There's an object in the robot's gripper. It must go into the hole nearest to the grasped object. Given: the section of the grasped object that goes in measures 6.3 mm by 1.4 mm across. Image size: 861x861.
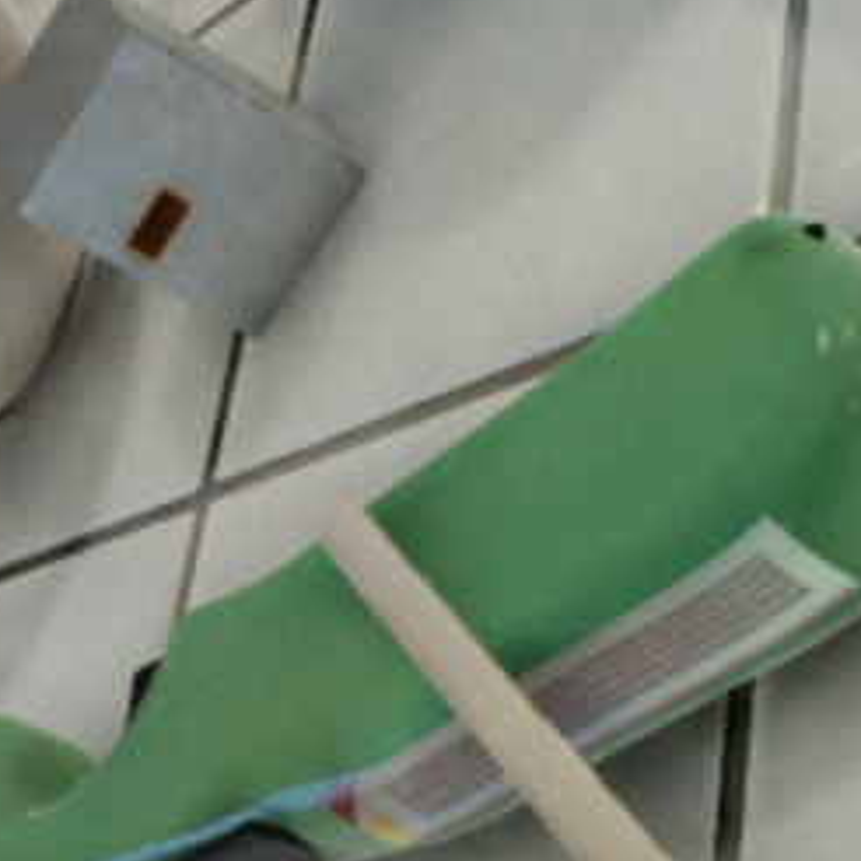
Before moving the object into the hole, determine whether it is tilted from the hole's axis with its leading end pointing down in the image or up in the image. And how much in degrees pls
up, 1°
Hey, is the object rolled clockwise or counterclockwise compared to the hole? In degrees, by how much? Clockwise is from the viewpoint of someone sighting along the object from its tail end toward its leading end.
counterclockwise, 1°
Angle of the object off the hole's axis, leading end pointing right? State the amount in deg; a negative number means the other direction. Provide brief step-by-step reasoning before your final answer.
Leading end at [331, 514]
50 mm back along its center line: [559, 787]
If it were straight, that would be at [512, 791]
The difference has a component of 49.7 px right
At about 10.62 px/mm, that's 49.7 / 10.62 = 4.7 mm
Its tail end leans asin(4.7 / 50) = 5° that way, so its leading end points left
Answer: -5
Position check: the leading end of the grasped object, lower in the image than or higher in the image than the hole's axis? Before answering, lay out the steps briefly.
Leading end at [331, 514], hole at [158, 225]
Gap along the axis ≈ 87.0 mm
Pushed straight in, it lands at [148, 232]
Its miss has a component of 6.2 px down in the image
Scale that way ≈ 6.24 px/mm
Offset = 6.2 / 6.24 = 1.0 mm
Answer: lower
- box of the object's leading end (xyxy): [312, 489, 351, 539]
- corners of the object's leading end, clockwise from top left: [342, 489], [351, 493], [321, 539], [312, 535]
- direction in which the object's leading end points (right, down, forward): [-0.43, -0.48, 0.76]
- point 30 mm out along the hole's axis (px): [211, 303]
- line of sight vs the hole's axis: 25°
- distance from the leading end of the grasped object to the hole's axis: 2.0 mm
